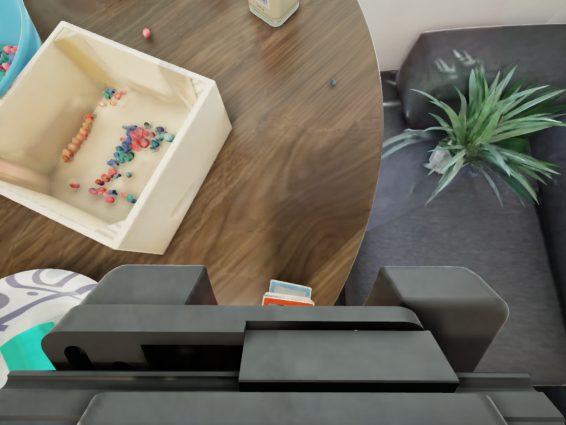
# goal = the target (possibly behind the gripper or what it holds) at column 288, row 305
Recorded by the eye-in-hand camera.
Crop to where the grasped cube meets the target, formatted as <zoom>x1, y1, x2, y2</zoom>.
<zoom>220, 260, 350, 390</zoom>
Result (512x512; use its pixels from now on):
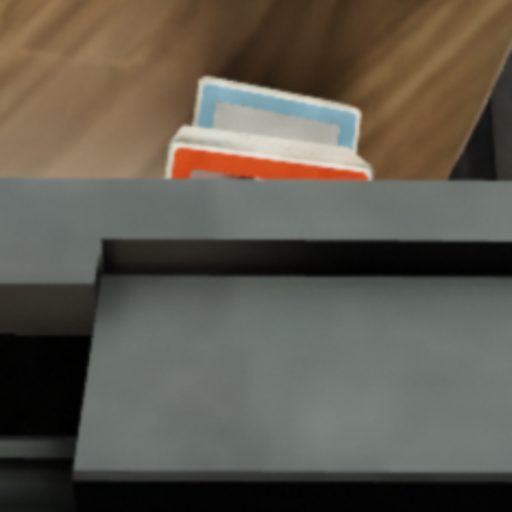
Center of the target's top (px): (269, 176)
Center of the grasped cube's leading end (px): (255, 228)
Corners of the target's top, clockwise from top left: (203, 82), (361, 111), (337, 275), (174, 244)
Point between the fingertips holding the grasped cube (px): (248, 202)
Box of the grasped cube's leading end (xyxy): [155, 124, 351, 335]
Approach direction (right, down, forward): [0.01, 0.22, 0.98]
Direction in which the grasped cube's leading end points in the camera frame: [0.00, 0.19, 0.98]
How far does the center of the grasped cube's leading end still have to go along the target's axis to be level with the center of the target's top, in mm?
Hard to tell when looking along the axis: about 0 to 19 mm. A side view would settle it.
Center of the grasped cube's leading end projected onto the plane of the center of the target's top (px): (255, 220)
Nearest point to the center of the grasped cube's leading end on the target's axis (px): (269, 182)
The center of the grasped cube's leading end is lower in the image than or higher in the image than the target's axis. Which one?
Lower
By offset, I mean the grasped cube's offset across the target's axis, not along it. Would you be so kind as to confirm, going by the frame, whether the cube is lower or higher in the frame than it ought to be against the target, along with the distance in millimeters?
Lower, 7.2 mm
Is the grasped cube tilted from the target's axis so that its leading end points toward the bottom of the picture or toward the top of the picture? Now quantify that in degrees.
Up, 1 degree
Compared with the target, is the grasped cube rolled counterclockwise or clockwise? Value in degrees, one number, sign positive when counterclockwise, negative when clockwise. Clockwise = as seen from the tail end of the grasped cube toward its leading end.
3
